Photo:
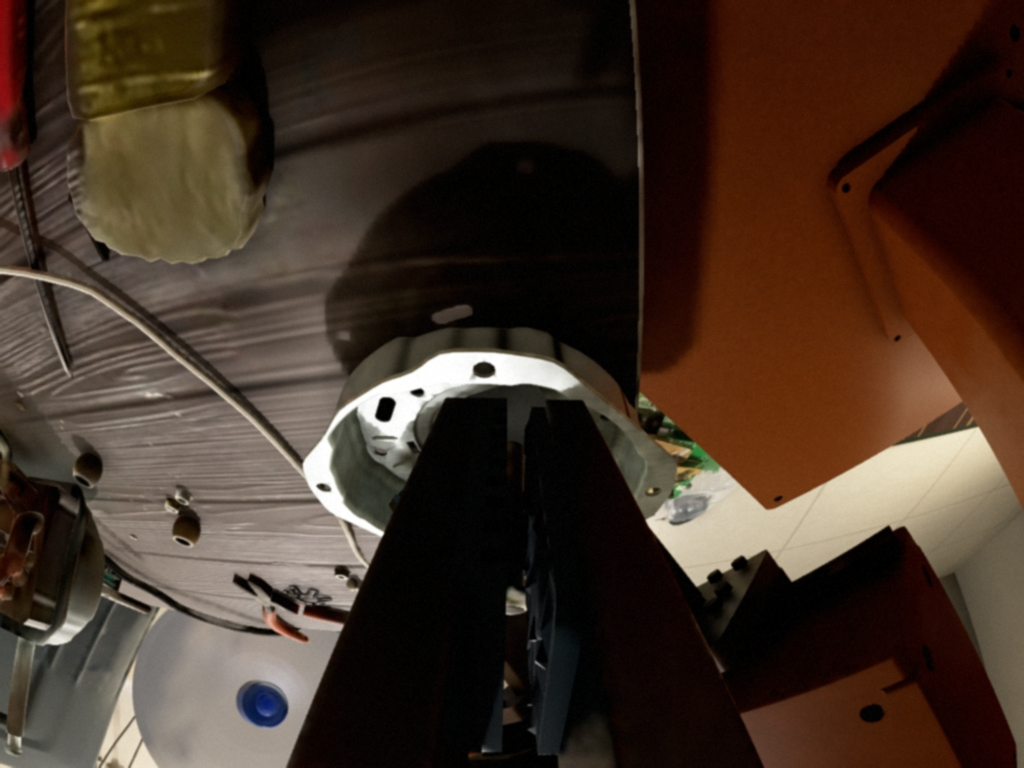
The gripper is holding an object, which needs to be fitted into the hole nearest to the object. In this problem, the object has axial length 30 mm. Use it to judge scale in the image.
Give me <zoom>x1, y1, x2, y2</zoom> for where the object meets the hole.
<zoom>310, 290, 650, 630</zoom>
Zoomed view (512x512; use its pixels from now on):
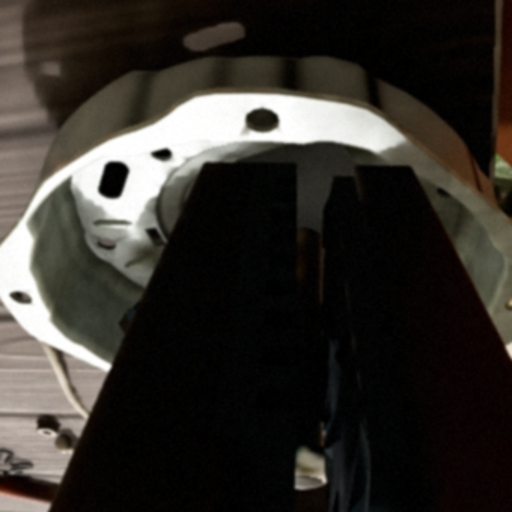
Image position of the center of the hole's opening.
(262, 120)
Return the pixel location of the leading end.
(303, 234)
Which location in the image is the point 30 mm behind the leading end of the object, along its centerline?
(301, 480)
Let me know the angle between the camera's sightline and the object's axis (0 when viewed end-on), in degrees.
53°
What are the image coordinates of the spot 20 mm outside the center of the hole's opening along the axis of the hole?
(257, 243)
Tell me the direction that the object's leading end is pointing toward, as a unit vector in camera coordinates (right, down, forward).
[0.01, -0.72, 0.69]
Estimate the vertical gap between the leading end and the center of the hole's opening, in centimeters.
1.74 cm
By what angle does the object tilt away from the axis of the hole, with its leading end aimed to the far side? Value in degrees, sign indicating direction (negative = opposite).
0
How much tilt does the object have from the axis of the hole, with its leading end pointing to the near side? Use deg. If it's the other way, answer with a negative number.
0
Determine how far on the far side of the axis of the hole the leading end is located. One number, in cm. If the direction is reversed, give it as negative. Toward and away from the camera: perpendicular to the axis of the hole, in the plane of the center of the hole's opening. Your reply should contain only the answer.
0.17
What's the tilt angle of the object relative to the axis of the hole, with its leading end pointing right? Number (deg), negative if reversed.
1
